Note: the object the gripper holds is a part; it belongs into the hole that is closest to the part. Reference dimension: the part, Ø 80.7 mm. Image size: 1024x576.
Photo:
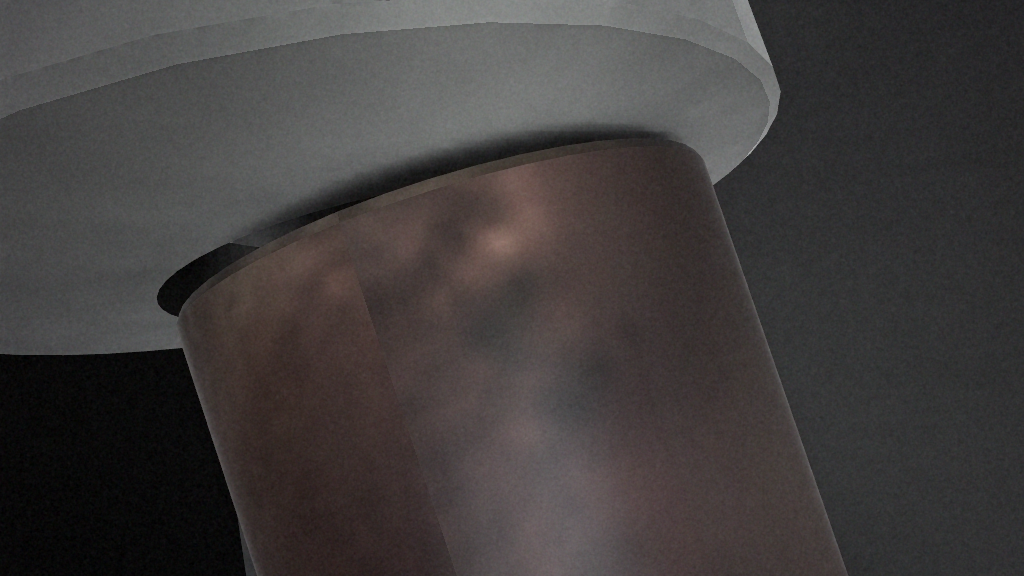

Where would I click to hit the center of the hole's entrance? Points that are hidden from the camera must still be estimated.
(420, 267)
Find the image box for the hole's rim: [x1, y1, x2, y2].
[159, 174, 617, 322]
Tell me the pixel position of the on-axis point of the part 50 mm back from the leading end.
(559, 545)
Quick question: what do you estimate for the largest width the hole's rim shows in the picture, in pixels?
469 px
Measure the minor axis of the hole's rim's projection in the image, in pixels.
108 px
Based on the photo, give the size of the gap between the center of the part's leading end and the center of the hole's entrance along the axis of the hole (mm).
3.7 mm
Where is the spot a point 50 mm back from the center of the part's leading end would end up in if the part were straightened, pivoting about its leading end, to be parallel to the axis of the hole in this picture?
(544, 551)
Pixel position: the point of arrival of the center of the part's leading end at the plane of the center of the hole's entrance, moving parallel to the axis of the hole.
(459, 243)
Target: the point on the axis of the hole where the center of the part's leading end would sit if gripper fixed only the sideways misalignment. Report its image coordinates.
(424, 284)
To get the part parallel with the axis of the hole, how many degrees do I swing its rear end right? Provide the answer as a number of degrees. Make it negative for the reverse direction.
-3
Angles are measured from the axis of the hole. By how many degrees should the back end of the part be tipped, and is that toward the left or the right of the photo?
3°, toward the left.
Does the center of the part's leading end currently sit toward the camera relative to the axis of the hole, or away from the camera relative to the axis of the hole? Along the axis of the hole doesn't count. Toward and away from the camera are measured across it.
Toward
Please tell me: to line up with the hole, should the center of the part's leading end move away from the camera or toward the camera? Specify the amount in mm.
Away, 11.8 mm
